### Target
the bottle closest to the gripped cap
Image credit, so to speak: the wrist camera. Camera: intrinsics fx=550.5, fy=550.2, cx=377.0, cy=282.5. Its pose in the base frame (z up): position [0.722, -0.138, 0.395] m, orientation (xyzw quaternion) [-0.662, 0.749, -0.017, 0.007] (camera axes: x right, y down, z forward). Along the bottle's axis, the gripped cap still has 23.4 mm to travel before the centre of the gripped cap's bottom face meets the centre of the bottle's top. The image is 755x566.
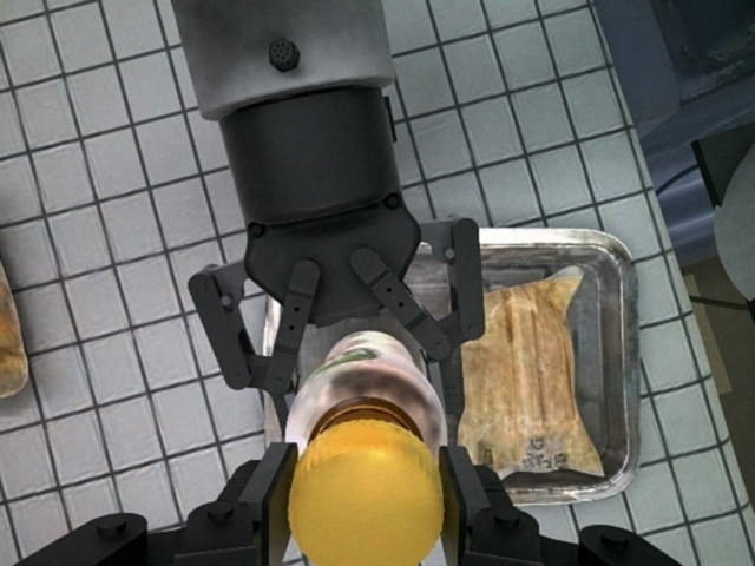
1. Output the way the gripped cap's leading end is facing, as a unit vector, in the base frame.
[0.27, -0.05, -0.96]

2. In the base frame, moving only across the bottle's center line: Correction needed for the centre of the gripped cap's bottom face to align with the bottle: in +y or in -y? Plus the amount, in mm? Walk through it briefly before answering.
Move right ≈ -0.7 mm, along [-0.15, -0.99, 0.00]
Move away from the camera ≈ 3.2 mm, along [-0.99, 0.15, 0.00]
y: -0.7 × -0.99 + 3.2 × 0.15 = 1.2 mm
Final answer: +y, 1.2 mm

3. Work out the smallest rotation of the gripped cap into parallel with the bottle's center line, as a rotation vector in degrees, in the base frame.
[3, 15, 0]

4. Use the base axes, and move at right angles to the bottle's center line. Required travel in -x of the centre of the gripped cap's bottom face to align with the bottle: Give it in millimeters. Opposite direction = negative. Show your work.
Move right ≈ -0.7 mm, along [-0.15, -0.99, 0.00]
Move away from the camera ≈ 3.2 mm, along [-0.99, 0.15, 0.00]
x: -0.7 × -0.15 + 3.2 × -0.99 = -3.1 mm
Final answer: 3.1

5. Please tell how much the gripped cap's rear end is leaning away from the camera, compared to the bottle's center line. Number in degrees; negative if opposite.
16

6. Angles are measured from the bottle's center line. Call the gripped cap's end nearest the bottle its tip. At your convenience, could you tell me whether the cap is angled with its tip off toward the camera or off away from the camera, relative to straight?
Toward

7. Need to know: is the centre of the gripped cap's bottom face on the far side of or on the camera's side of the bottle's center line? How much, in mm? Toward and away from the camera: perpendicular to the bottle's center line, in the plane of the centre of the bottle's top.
Camera's side, 3.2 mm

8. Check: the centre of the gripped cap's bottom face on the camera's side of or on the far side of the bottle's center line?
Camera's side
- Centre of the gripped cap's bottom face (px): [367, 486]
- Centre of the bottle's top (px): [365, 471]
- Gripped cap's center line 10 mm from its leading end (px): [366, 509]
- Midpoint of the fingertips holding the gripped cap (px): [367, 487]
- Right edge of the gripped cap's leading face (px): [441, 488]
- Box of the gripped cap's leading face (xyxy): [292, 418, 440, 549]
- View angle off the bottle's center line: 17 degrees
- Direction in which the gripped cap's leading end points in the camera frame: [0.00, -0.24, 0.97]
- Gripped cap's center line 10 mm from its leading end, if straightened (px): [366, 499]
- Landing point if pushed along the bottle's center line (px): [367, 460]
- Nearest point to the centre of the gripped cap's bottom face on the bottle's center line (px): [364, 498]
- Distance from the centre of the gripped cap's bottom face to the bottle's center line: 3.3 mm
